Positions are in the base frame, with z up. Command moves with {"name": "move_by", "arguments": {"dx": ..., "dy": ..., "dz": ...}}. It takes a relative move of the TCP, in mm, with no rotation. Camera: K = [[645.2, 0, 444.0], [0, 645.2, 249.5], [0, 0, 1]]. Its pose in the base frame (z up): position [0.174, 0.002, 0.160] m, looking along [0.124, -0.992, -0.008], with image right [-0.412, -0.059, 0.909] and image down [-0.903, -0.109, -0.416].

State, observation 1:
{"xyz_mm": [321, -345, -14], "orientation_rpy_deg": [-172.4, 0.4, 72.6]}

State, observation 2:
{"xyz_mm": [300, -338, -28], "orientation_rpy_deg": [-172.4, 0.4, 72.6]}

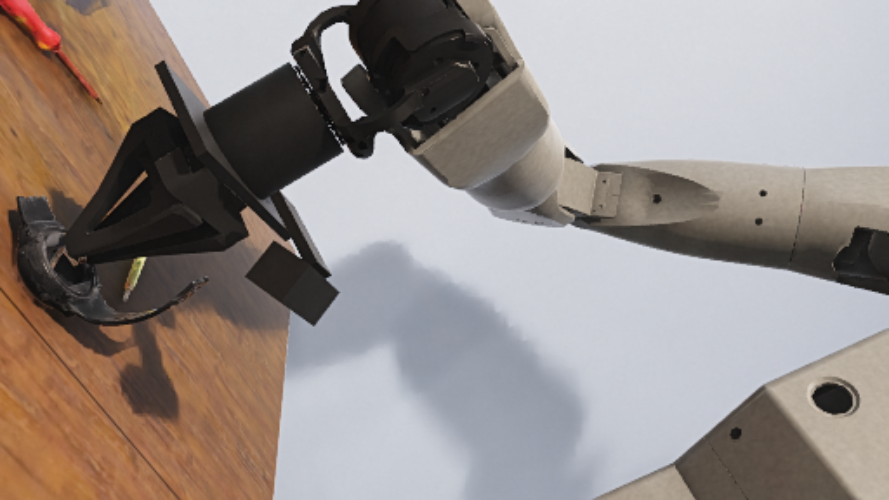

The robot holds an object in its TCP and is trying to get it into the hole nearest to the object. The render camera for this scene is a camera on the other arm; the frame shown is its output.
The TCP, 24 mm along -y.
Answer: {"name": "move_by", "arguments": {"dx": 0, "dy": -24, "dz": 0}}
